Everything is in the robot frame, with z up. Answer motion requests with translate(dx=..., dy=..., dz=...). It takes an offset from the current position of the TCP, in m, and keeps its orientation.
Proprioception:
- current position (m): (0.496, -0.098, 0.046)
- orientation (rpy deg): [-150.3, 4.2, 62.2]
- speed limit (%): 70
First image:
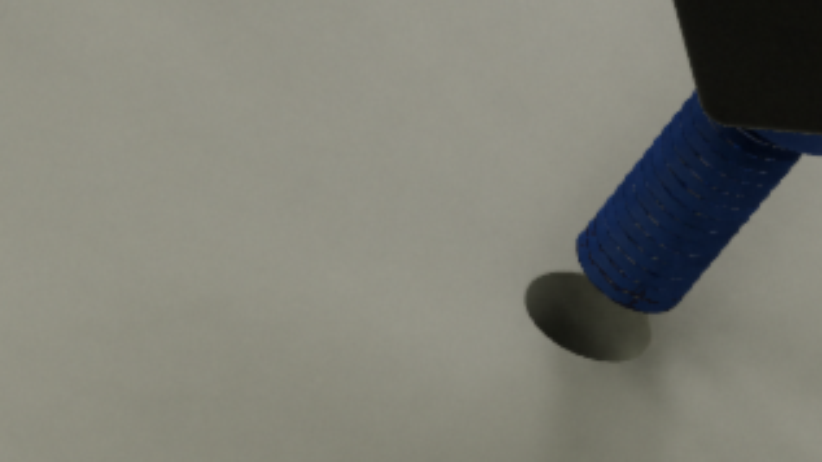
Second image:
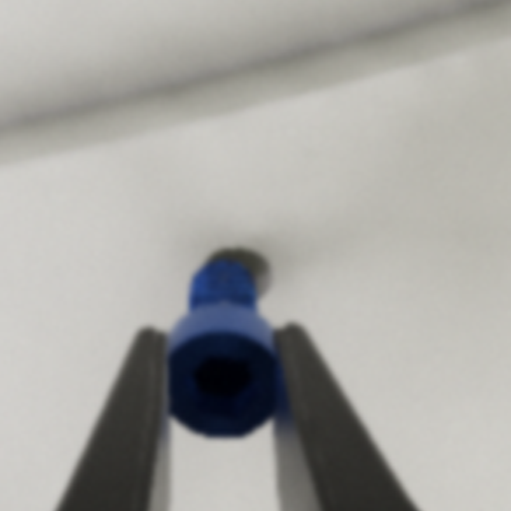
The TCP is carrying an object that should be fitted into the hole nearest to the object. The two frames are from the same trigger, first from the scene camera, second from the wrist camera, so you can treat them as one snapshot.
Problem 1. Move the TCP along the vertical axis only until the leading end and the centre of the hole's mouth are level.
translate(dx=0.000, dy=0.000, dz=-0.004)
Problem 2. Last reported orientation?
[-150.3, 4.2, 62.2]
